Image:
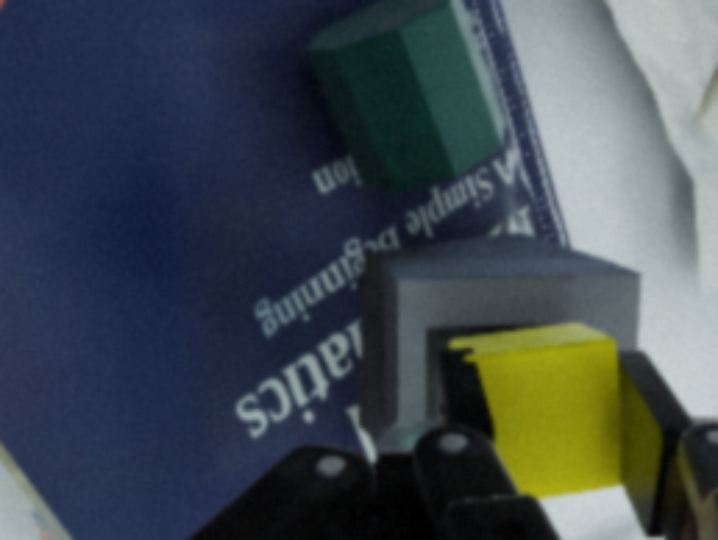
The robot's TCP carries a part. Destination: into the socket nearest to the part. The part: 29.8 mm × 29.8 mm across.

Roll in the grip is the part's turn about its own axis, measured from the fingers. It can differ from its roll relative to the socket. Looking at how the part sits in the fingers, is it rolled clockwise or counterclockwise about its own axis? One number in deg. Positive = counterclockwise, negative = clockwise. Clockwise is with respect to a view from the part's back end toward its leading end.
7

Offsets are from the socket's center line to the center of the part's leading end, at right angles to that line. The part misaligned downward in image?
No

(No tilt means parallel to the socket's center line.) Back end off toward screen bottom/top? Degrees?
Toward screen top, 6°

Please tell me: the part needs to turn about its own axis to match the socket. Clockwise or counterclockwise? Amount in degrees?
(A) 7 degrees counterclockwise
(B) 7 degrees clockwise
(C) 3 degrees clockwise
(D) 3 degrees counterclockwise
B

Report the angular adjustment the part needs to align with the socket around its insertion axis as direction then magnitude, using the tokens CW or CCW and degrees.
CW 7

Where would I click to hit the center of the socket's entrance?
(488, 386)

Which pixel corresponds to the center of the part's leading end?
(522, 395)

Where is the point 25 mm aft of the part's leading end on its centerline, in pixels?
(543, 418)

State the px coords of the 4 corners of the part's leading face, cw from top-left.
(448, 338), (579, 321), (592, 449), (464, 468)

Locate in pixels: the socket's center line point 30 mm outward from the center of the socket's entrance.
(518, 425)

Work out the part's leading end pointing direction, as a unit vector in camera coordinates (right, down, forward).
[-0.08, -0.13, 0.99]

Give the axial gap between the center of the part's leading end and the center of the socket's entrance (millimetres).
19.0 mm

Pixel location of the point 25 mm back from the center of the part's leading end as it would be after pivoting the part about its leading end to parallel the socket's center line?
(554, 431)

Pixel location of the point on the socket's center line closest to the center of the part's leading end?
(506, 409)

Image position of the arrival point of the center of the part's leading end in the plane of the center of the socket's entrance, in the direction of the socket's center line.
(502, 373)
